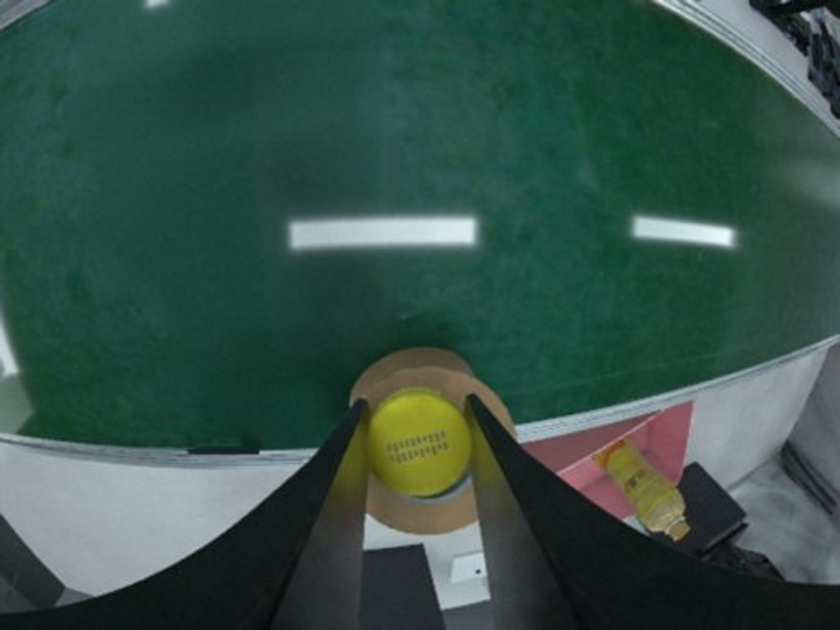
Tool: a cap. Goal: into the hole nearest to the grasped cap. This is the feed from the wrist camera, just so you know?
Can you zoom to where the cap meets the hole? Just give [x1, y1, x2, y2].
[270, 290, 570, 590]
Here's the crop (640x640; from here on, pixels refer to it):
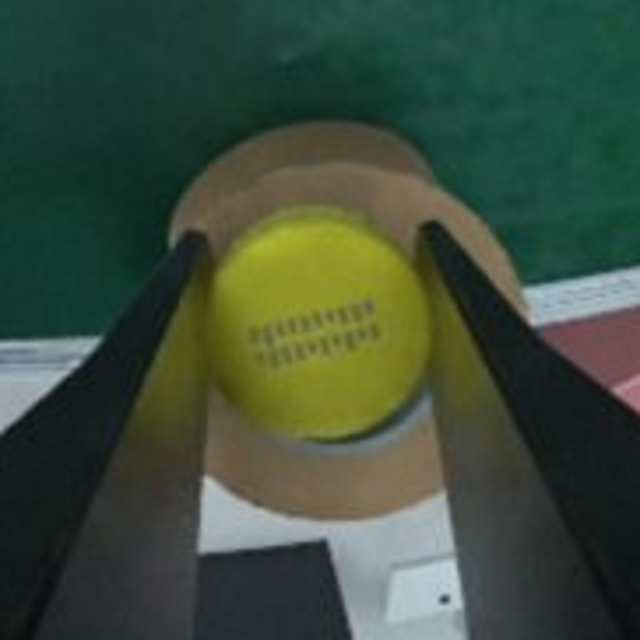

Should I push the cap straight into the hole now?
No. Shift the cap 4.2 mm to the right and 11.1 mm toward the bottom of the picture. Then push it straight in.
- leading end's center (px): x=315, y=305
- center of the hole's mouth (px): x=339, y=353
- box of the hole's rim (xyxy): [239, 257, 438, 444]
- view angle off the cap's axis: 12 deg
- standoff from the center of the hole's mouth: 11.1 mm
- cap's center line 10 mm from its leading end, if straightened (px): x=317, y=320
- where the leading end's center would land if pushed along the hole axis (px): x=314, y=291
